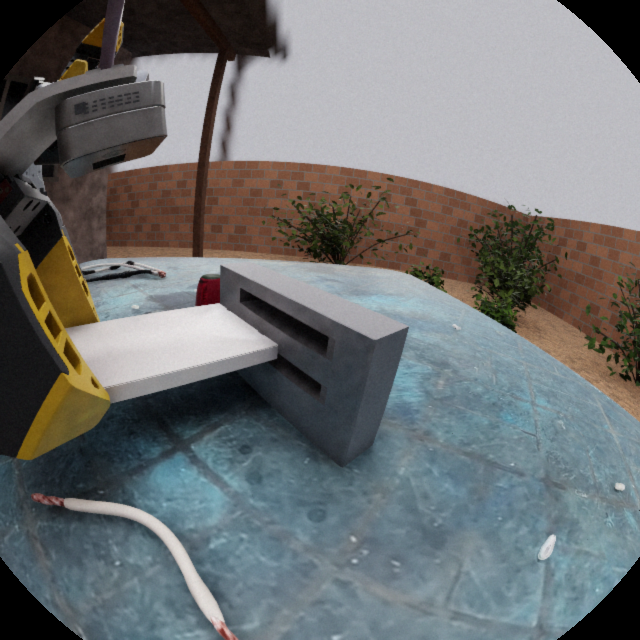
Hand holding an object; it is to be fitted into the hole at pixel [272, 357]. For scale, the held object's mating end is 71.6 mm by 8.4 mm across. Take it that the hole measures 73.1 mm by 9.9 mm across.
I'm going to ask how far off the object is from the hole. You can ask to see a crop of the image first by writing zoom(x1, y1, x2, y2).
zoom(40, 170, 380, 510)
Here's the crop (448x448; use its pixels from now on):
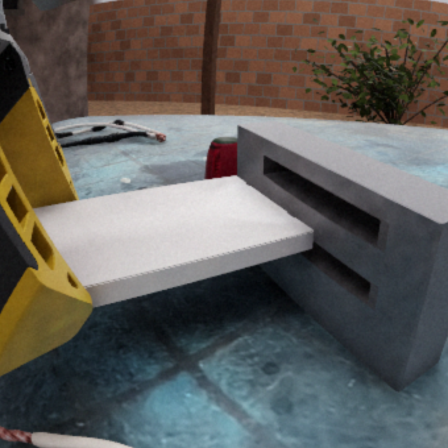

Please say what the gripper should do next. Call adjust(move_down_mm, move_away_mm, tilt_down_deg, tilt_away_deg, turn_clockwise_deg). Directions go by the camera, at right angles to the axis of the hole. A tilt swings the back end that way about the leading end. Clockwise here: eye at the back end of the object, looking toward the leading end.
adjust(20.6, -23.2, 1, 1, 1)

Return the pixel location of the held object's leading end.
x=269, y=206

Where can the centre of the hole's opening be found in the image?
x=306, y=247

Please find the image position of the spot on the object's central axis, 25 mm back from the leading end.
x=218, y=216

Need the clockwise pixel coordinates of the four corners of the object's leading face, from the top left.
x=236, y=175, x=316, y=229, x=315, y=247, x=236, y=189

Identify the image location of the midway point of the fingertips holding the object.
x=77, y=258

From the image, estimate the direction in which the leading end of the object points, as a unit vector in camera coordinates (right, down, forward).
[0.71, -0.15, 0.69]

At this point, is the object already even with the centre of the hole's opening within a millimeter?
yes

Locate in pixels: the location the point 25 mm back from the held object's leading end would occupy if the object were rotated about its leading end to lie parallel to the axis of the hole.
x=218, y=217

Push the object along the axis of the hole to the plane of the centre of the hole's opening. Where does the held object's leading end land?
x=269, y=206

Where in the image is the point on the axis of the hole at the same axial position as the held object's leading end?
x=306, y=247
